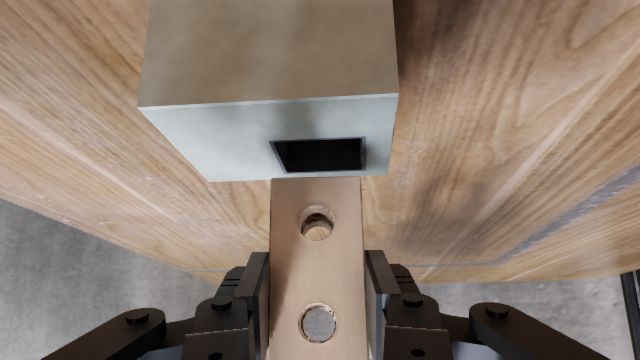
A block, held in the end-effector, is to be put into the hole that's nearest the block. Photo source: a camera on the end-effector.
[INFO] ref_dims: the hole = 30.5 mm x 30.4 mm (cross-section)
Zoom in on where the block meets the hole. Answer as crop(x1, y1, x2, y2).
crop(170, 10, 520, 360)
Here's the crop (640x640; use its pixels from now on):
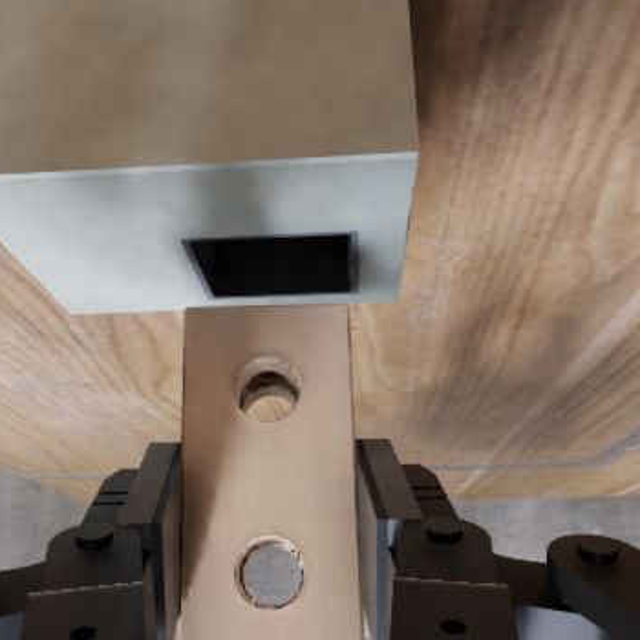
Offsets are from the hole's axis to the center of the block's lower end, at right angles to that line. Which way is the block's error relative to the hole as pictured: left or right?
Left
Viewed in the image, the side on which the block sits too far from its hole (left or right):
Left
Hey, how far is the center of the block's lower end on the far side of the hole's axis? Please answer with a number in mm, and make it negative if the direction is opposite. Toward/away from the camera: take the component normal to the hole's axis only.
-1.5
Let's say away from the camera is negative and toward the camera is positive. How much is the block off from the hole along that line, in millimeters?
+1.5 mm
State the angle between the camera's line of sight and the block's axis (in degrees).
72.7°
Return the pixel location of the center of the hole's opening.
(276, 268)
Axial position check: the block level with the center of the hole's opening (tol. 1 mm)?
No
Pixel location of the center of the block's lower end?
(268, 328)
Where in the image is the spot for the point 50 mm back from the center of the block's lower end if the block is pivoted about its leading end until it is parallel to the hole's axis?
(271, 598)
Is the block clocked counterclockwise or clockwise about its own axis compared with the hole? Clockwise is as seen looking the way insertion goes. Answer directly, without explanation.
Clockwise
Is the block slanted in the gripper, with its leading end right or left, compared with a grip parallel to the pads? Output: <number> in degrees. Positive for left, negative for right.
-0.1
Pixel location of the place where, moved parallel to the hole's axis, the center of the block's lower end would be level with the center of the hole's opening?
(268, 266)
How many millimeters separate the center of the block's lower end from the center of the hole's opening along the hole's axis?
13.2 mm
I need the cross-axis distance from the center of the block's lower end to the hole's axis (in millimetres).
2.2 mm
